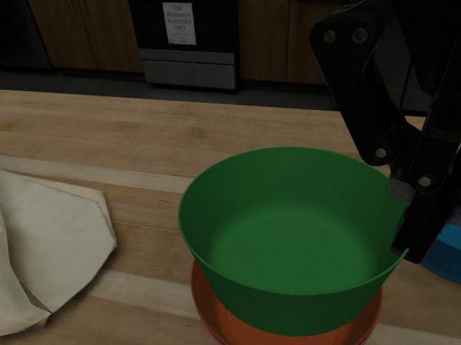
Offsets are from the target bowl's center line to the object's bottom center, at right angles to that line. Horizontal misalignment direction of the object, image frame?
right
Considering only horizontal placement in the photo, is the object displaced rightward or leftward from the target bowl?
It's displaced rightward.
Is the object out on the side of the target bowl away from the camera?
No
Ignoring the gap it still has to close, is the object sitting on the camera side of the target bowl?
Yes
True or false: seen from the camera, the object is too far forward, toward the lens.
True
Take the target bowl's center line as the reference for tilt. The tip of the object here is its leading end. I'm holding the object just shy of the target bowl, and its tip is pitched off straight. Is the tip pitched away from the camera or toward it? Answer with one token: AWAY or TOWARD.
TOWARD
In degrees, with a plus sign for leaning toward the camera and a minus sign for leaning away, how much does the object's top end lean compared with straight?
-6°
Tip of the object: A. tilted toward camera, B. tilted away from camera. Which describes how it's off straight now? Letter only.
A
